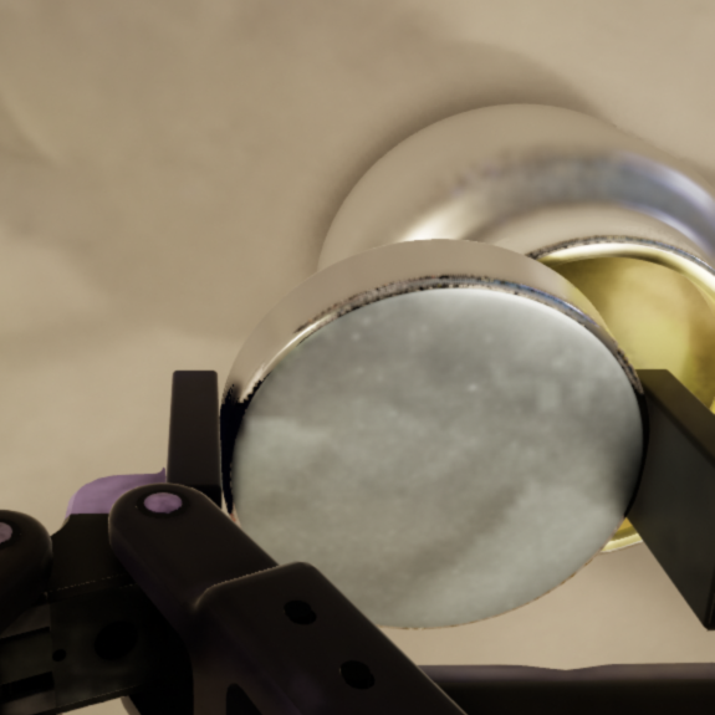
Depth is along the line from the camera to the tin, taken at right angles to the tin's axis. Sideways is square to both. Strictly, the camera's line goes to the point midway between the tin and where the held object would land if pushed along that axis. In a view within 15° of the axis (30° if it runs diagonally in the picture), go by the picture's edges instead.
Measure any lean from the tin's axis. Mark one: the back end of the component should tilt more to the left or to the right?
right
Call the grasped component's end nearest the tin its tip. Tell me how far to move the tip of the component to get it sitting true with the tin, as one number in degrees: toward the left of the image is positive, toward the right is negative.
3°
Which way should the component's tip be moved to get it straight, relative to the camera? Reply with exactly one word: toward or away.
away
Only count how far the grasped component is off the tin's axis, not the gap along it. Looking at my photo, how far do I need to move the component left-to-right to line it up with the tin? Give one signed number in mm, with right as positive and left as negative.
+24.5 mm
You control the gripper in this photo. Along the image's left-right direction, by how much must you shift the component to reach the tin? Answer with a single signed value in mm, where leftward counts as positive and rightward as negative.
-24.5 mm
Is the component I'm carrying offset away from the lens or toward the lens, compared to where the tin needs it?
It's offset toward the lens.
